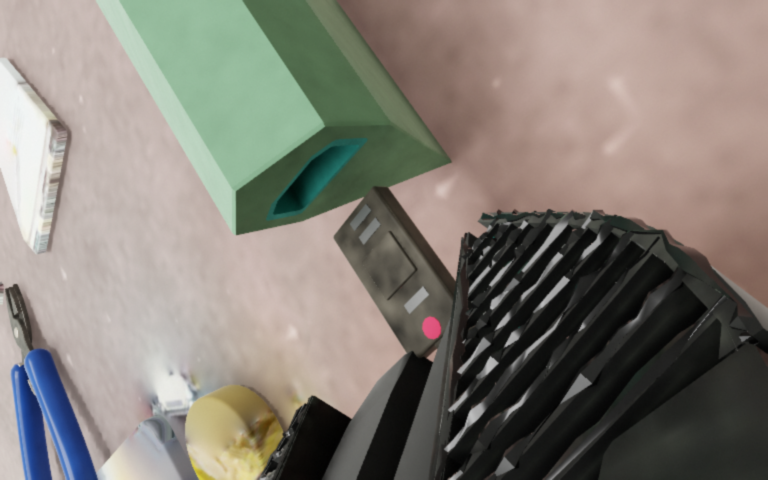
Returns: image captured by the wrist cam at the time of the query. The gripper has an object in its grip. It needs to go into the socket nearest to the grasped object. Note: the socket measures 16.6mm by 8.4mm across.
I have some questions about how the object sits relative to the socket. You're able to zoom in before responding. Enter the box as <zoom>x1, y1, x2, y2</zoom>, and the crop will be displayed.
<zoom>190, 100, 450, 360</zoom>
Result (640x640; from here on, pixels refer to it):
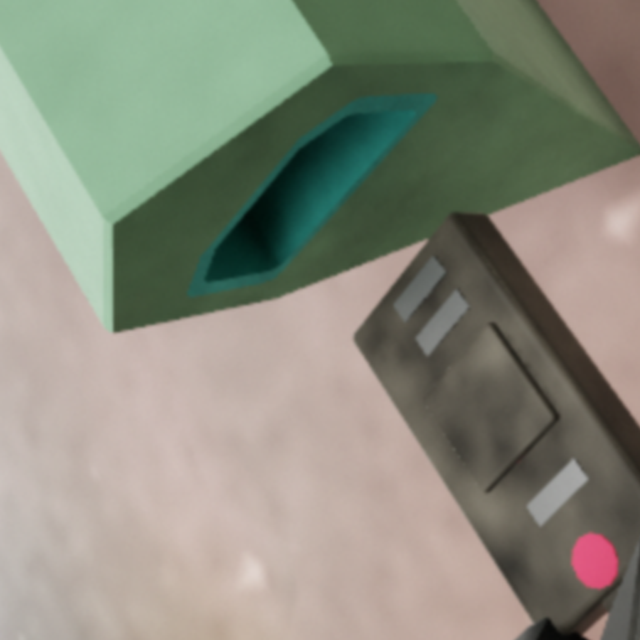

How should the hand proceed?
Tilt the object's tail end 11° away from the camera, pivoting on its leading end. Shift the object 3.7 mm left and 11.4 mm toward the camera. Then guide it straight in.

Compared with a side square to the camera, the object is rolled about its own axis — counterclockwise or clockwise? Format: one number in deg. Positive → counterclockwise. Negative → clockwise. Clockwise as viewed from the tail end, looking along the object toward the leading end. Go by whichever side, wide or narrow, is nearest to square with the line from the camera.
+34
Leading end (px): (415, 274)
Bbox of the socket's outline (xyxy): [204, 110, 414, 281]
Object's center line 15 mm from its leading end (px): (531, 446)
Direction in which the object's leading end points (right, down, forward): [-0.52, -0.76, 0.39]
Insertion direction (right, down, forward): [-0.54, -0.82, 0.22]
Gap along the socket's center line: 4.7 mm
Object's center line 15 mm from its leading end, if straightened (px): (534, 456)
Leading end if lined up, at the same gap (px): (339, 261)
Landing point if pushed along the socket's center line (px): (379, 220)
